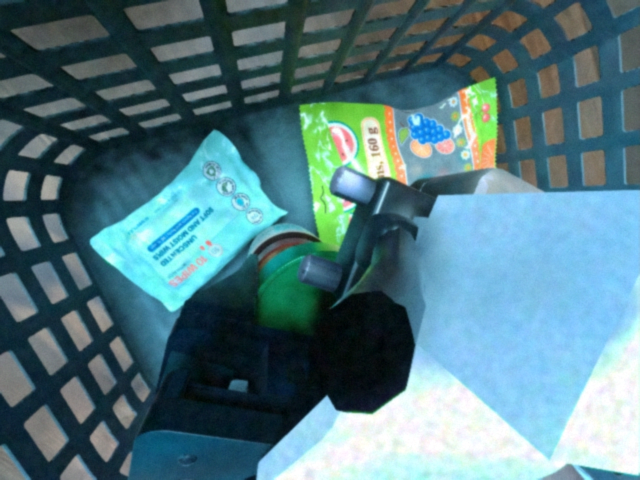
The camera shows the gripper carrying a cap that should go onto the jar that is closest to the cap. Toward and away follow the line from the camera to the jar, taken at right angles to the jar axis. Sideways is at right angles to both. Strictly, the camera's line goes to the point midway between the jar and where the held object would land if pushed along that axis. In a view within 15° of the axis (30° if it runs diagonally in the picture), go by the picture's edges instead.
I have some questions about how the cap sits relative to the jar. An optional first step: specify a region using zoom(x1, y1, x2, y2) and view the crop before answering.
zoom(150, 140, 400, 390)
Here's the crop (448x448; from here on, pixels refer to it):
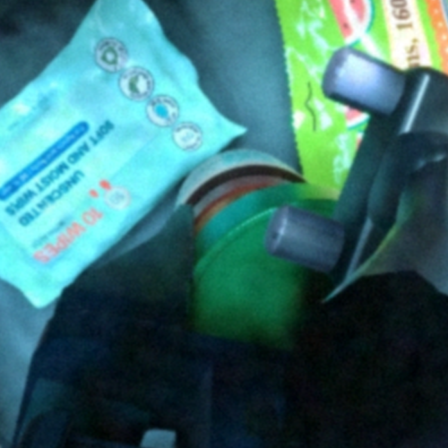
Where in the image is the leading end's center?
[294, 298]
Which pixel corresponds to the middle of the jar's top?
[263, 265]
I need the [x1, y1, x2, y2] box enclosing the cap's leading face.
[172, 182, 403, 406]
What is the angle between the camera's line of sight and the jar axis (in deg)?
22 degrees
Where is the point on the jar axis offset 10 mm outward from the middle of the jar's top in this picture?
[268, 275]
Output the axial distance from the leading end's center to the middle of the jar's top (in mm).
35 mm
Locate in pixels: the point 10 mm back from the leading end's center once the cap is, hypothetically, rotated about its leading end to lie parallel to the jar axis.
[302, 314]
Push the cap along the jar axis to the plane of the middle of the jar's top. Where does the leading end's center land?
[274, 258]
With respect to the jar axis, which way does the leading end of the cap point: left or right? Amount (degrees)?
0 degrees
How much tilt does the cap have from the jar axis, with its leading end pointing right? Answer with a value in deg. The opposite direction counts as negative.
0
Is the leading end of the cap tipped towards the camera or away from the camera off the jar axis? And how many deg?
Away, 1 degree
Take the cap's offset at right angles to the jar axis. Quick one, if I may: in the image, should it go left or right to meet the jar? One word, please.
left
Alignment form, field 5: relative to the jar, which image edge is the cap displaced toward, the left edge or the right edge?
Right edge
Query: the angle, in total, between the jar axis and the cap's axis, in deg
1 degree
